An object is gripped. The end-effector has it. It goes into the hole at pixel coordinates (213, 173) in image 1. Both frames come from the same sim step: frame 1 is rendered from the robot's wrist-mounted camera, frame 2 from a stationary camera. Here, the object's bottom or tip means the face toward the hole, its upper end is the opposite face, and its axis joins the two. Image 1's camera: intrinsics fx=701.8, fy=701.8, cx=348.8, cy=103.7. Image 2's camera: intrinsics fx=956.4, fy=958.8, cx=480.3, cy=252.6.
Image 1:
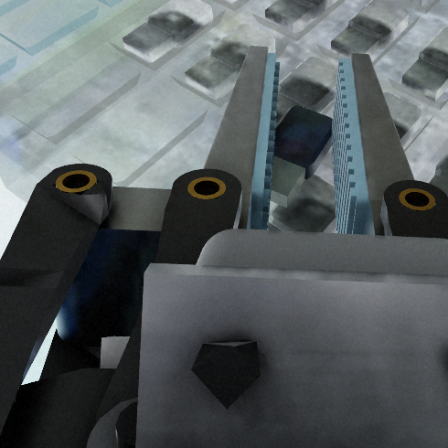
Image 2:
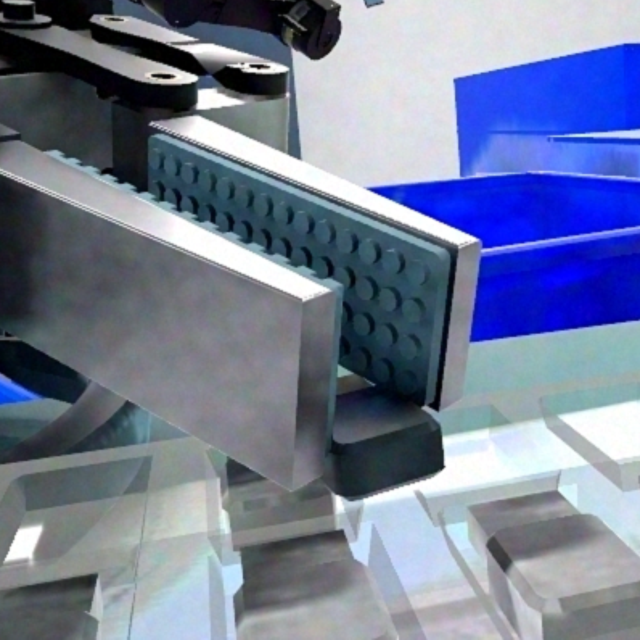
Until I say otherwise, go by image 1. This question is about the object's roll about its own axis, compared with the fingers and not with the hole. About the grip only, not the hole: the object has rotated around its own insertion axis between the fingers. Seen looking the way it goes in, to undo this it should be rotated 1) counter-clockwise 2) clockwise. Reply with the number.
1
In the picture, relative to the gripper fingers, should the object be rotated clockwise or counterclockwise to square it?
It should be rotated counterclockwise.
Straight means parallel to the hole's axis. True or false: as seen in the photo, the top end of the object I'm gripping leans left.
False
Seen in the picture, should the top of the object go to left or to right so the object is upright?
left
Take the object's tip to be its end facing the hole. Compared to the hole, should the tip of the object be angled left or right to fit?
Right.
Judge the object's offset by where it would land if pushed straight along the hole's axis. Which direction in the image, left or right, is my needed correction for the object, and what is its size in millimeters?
Left, 21 mm
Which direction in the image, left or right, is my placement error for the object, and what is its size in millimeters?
Right, 21 mm
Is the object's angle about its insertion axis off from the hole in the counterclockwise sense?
Yes.
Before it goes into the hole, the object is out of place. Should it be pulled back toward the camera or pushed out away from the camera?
Pushed out
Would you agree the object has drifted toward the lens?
Yes
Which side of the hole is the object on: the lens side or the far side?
the lens side
